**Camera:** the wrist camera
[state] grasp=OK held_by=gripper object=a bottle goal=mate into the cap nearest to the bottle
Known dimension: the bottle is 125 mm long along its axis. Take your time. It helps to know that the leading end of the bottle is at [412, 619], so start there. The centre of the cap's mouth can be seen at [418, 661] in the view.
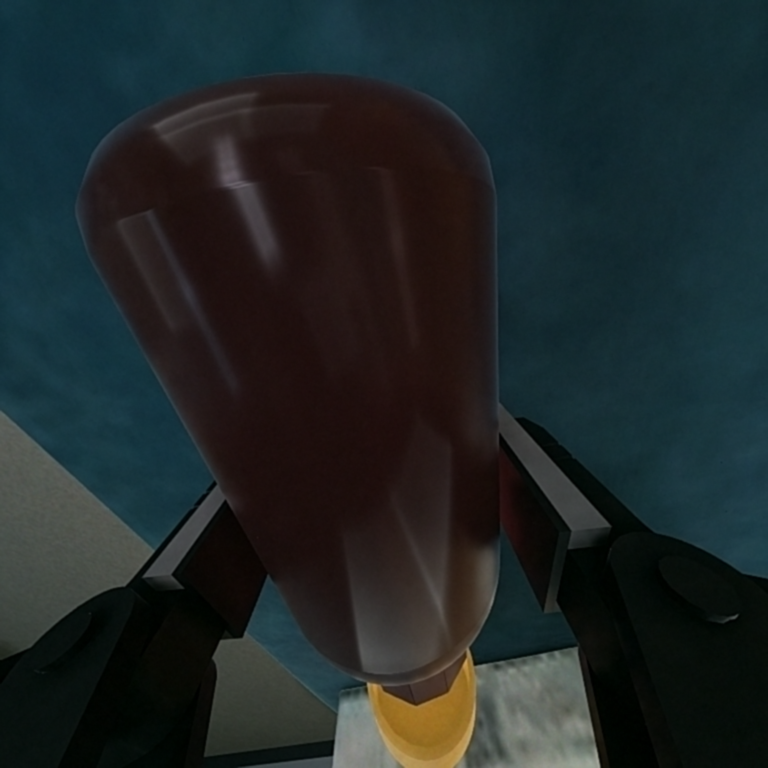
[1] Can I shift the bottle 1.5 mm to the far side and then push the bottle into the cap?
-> Not yet. Swing the bottle's back end 3° right, pivoting on its leading end. Then make that move, and slide it straight in.
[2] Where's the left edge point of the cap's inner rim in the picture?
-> [371, 670]
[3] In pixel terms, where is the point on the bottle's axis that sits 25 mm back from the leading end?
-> [401, 575]
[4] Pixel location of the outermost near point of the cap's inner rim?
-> [431, 747]
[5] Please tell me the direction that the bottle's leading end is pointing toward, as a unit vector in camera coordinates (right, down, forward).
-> [0.18, 0.92, 0.36]
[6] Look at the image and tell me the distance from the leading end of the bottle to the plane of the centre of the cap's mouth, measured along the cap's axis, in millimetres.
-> 32.4 mm
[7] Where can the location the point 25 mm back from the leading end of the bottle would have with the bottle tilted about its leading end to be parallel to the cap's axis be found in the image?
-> [405, 572]
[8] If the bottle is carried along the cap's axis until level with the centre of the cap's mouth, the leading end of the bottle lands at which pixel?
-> [419, 667]
